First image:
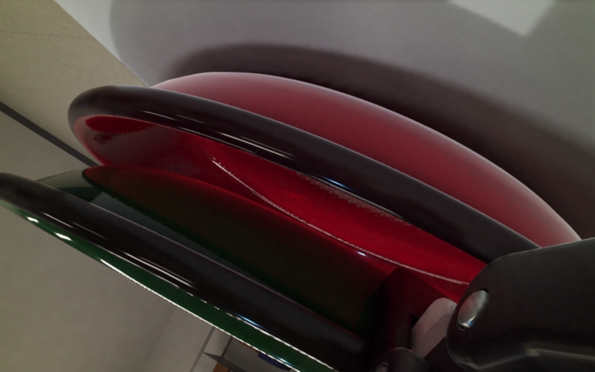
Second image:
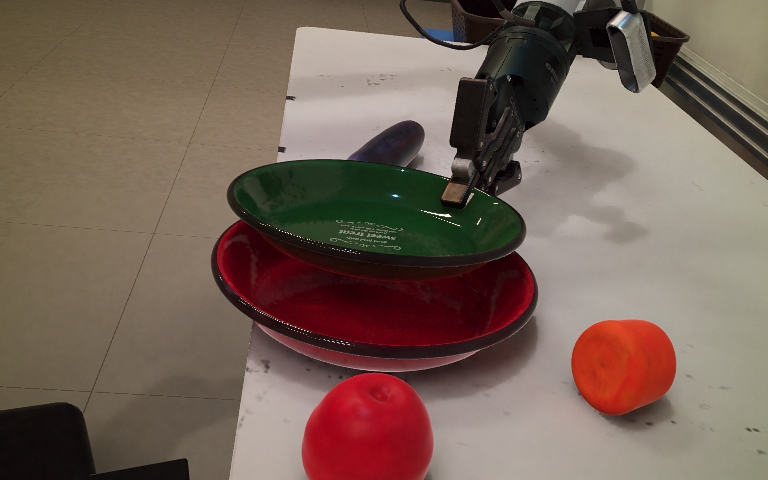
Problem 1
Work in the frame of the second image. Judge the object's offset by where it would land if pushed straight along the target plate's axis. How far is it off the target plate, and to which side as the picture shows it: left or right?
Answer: 4.8 mm to the left
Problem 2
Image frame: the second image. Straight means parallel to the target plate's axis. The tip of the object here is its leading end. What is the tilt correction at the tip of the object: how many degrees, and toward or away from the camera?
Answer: 5° away from the camera
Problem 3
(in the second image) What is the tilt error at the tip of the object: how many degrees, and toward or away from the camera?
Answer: 5° toward the camera
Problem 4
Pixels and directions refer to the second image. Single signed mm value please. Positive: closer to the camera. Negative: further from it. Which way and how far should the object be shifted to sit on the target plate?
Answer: 15.4
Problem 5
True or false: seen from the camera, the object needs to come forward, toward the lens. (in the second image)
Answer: True
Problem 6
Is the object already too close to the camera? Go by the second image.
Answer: No
